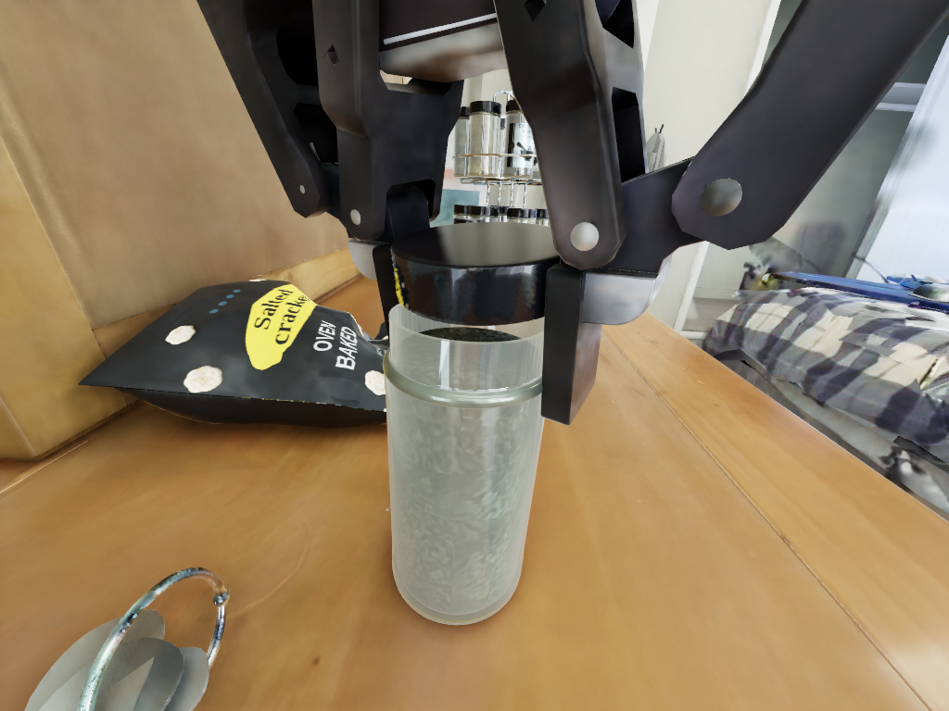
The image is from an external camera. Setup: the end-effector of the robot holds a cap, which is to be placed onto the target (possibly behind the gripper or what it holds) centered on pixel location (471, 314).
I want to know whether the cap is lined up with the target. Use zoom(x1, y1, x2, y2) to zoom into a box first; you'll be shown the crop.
zoom(270, 140, 580, 450)
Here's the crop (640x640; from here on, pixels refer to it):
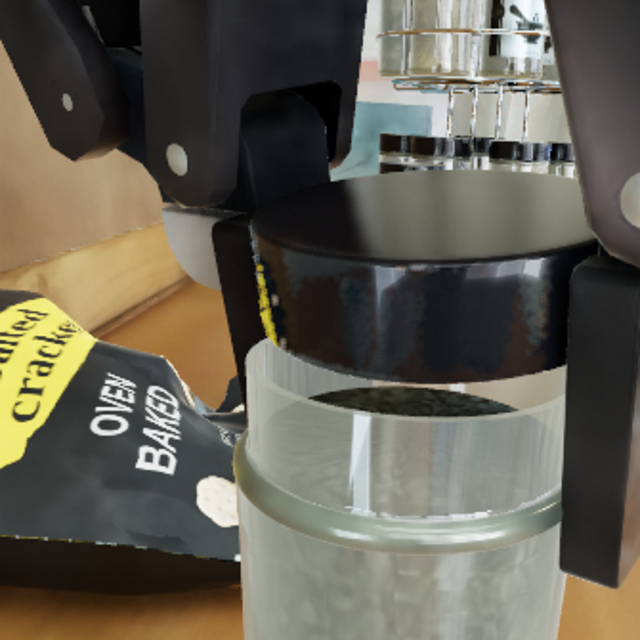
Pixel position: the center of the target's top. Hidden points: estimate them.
(416, 360)
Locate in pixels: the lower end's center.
(444, 306)
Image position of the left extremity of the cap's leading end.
(266, 310)
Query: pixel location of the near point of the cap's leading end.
(445, 386)
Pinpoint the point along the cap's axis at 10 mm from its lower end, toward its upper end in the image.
(443, 225)
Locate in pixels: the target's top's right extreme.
(583, 370)
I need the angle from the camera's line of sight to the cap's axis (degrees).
69.9°
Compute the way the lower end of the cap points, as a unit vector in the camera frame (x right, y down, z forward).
[0.03, 0.86, 0.51]
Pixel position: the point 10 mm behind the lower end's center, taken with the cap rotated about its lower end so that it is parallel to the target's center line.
(450, 223)
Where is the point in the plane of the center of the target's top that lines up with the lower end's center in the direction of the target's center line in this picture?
(441, 349)
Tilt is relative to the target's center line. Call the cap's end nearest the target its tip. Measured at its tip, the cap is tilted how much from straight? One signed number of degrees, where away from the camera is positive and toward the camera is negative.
+7.4°
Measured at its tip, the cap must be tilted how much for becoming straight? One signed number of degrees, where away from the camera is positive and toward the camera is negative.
-7.4°
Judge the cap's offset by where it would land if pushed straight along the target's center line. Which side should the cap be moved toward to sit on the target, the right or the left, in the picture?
left
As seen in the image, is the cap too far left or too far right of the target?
Too far right
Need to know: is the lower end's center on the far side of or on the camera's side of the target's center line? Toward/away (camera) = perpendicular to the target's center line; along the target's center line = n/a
Far side
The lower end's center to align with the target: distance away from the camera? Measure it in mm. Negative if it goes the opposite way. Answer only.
-5.5
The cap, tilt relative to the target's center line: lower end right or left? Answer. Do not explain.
Right
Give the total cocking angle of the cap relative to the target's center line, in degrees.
8.8°
